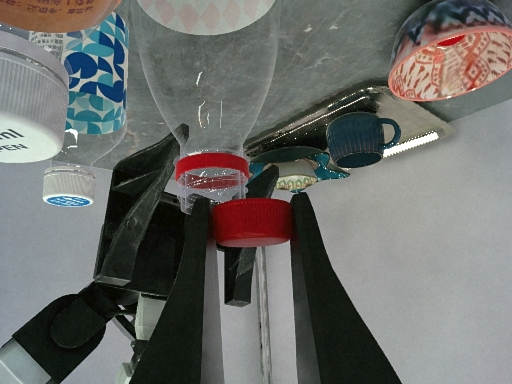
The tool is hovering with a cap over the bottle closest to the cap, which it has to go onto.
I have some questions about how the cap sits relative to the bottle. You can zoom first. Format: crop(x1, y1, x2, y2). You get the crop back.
crop(120, 100, 370, 350)
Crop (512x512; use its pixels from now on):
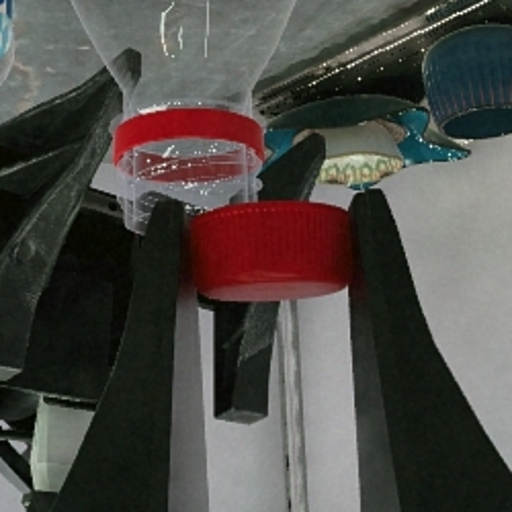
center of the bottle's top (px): (191,224)
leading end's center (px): (270,221)
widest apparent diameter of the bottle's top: 133 px
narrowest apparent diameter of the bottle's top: 31 px
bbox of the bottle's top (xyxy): [124, 207, 257, 238]
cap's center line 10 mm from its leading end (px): (273,276)
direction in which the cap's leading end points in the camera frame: [-0.05, -0.96, 0.27]
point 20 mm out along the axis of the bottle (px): (195,334)
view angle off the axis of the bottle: 77°
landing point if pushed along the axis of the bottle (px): (270,215)
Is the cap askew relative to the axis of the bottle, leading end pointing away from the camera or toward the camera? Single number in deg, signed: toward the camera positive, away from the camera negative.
0
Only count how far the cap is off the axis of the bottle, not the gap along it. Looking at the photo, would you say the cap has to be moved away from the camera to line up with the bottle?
Yes
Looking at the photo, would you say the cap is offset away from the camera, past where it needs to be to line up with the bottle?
No
